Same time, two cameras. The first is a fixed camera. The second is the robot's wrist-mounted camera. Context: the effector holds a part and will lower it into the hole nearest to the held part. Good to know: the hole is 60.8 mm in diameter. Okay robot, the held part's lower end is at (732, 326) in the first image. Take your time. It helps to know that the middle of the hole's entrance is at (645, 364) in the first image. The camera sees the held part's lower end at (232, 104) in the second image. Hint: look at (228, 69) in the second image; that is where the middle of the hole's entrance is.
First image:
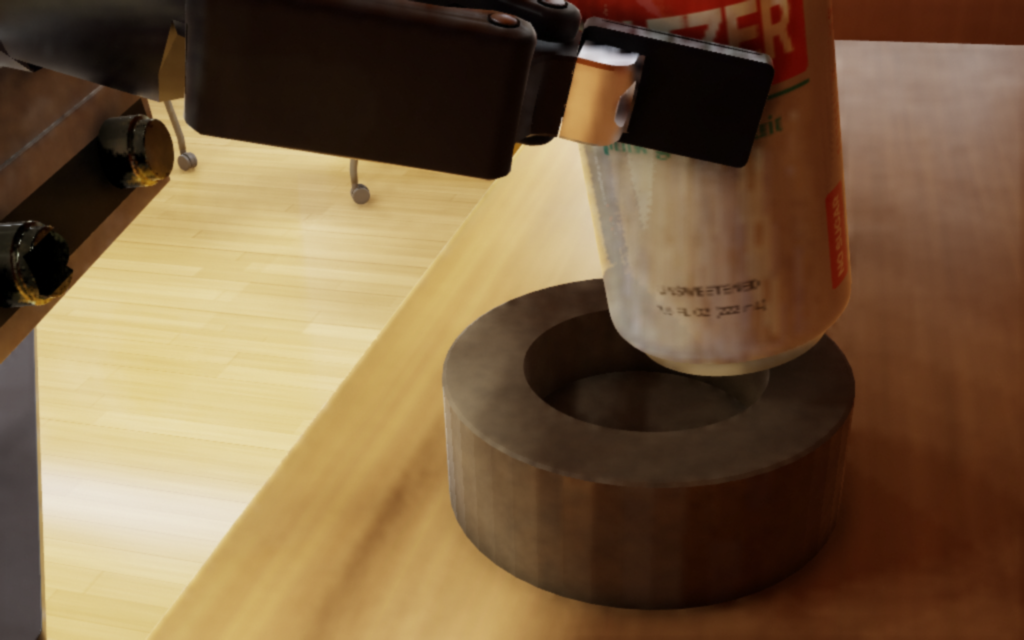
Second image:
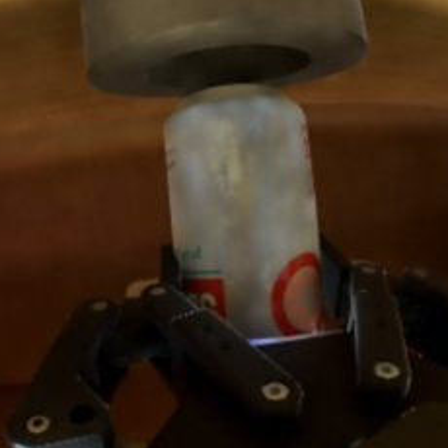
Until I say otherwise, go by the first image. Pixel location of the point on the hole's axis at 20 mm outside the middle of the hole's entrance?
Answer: (647, 292)
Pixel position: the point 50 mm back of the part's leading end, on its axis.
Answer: (706, 136)
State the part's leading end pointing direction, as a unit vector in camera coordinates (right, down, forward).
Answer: [0.20, 0.86, 0.47]
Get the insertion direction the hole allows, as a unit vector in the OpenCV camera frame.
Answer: [0.03, 0.88, 0.47]
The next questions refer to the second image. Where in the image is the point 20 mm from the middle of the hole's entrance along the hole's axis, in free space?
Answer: (235, 122)
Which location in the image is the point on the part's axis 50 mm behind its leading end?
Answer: (244, 224)
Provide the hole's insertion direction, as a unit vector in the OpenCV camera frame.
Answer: [-0.11, -0.98, -0.19]
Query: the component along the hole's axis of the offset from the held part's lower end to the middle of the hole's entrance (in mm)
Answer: 10 mm
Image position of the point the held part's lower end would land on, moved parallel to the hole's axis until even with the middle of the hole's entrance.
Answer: (229, 81)
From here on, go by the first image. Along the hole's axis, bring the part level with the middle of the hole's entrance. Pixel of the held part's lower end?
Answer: (729, 361)
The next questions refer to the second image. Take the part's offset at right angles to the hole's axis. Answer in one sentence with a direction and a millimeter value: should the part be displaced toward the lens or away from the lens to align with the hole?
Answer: It should be displaced 21 mm toward the lens.
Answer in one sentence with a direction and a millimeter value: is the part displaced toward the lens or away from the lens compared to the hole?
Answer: It is displaced 21 mm away from the lens.
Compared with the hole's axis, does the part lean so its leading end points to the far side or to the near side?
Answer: far side
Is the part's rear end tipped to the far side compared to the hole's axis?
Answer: no
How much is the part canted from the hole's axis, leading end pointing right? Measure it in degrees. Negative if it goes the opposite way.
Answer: 0
